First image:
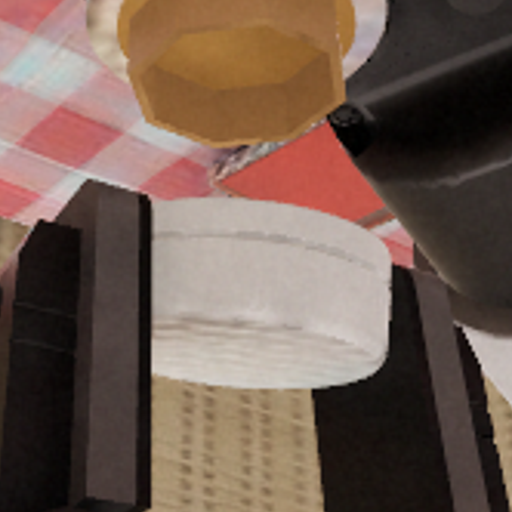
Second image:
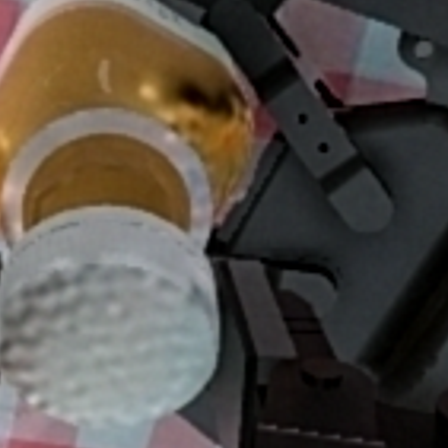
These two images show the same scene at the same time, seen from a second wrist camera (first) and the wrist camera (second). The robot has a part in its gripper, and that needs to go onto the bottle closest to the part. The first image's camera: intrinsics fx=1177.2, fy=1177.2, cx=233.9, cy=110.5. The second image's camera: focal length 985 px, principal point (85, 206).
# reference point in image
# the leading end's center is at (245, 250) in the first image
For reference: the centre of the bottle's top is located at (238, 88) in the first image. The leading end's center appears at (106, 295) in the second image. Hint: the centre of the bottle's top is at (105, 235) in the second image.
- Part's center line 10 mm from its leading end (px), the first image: (238, 329)
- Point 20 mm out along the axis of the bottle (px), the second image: (105, 282)
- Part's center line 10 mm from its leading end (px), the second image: (105, 335)
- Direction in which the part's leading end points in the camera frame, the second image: [0.04, -0.55, 0.84]
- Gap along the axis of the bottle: 25 mm
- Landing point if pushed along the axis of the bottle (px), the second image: (107, 236)
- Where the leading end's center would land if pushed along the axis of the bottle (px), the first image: (239, 89)
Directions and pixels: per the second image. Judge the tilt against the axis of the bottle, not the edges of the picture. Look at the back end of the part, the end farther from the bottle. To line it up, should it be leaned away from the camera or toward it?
Toward it
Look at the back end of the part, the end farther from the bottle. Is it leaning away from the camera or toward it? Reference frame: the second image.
Away
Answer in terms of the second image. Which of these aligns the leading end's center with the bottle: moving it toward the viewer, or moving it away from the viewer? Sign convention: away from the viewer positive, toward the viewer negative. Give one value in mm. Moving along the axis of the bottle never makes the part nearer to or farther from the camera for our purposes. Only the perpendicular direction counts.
0
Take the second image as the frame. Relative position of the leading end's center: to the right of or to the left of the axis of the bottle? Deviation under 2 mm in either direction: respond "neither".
neither
